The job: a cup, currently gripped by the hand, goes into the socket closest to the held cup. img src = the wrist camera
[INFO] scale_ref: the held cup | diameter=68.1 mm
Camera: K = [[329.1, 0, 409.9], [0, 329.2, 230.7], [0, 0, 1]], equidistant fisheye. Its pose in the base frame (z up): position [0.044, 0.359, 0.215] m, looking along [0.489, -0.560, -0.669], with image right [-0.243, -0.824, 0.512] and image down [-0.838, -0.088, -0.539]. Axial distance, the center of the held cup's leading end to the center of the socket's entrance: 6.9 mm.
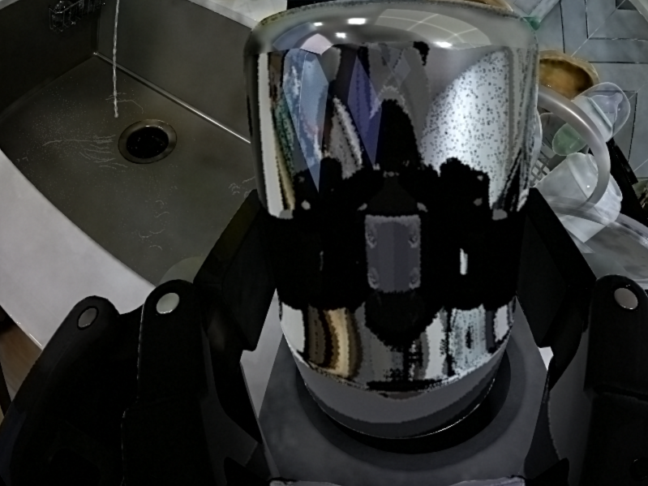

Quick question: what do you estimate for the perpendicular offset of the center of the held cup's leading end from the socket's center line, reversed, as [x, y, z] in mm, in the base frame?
[-1.8, -3.2, 2.4]
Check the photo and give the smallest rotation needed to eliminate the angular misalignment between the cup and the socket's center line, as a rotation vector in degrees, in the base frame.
[2, 2, -2]
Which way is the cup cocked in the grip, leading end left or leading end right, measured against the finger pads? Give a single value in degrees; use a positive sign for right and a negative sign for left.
0
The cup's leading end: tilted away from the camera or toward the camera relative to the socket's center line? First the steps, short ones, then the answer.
If it were straight, the cup would be seen about 40° from end-on
It's seen about 37° from end-on
Its back end leans 40 - 37 = 3° toward the camera, so its leading end points away from the camera
Answer: away
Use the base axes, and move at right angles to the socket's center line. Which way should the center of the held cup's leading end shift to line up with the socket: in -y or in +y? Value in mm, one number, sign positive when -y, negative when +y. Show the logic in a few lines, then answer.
Move right ≈ 4.3 mm, along [-0.26, -0.83, 0.50]
Move away from the camera ≈ -0.8 mm, along [0.84, -0.44, -0.31]
y: 4.3 × -0.83 + -0.8 × -0.44 = -3.2 mm
Answer: 3.2
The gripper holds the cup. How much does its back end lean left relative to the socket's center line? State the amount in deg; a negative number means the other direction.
1
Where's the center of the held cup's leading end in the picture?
[398, 346]
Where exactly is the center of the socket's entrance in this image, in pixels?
[410, 360]
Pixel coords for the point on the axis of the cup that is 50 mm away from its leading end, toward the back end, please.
[394, 220]
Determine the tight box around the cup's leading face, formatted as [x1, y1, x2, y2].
[300, 281, 497, 439]
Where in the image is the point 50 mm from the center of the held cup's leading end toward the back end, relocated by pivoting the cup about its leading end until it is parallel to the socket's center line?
[399, 215]
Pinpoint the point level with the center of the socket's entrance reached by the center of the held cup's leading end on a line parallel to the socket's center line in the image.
[398, 358]
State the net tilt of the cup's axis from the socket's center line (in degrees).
3 degrees
